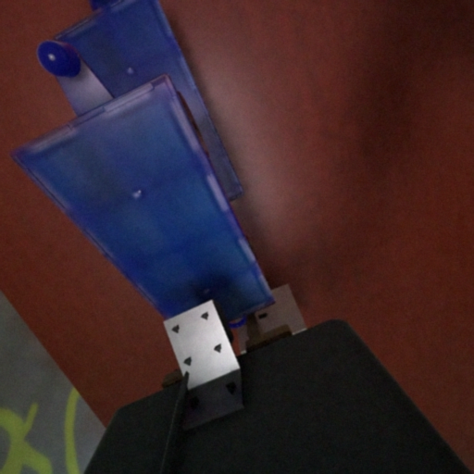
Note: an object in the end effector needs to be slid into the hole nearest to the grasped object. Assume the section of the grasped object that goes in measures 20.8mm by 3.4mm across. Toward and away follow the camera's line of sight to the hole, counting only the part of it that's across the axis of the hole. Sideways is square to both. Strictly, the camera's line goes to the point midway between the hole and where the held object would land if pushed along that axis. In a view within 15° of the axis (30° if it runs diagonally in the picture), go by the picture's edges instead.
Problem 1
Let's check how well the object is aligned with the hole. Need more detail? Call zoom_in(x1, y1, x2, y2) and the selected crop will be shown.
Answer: zoom_in(170, 250, 310, 390)
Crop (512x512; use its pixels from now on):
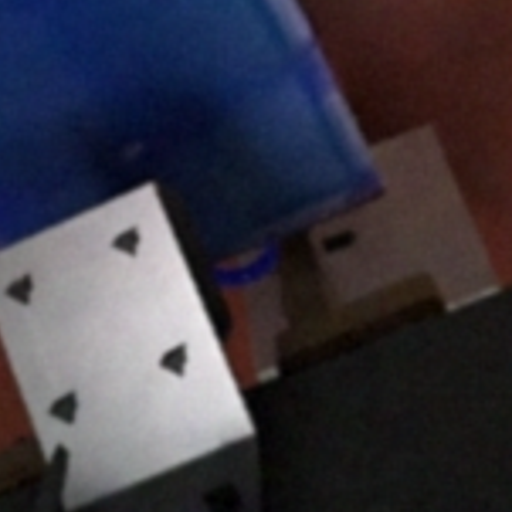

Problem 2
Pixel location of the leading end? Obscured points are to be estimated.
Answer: (252, 278)

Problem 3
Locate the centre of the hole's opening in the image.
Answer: (309, 252)

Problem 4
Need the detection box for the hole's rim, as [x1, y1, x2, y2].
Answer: [267, 230, 351, 274]

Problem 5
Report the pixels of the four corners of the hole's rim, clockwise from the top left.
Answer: (267, 260), (347, 230), (351, 244), (270, 274)

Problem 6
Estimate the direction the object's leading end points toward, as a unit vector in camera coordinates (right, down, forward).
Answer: [0.37, 0.75, 0.55]

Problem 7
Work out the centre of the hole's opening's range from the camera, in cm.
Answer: 23.5 cm

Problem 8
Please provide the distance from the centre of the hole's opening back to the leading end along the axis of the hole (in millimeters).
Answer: 17.2

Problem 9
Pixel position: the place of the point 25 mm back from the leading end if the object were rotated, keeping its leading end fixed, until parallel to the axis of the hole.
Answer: (209, 216)

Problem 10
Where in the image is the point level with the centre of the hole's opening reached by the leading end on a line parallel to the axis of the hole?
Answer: (278, 317)

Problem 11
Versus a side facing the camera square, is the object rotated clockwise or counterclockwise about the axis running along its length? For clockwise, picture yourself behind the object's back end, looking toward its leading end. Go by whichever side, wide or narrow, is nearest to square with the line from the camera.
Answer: clockwise

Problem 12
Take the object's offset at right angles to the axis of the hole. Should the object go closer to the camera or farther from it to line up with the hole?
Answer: Farther
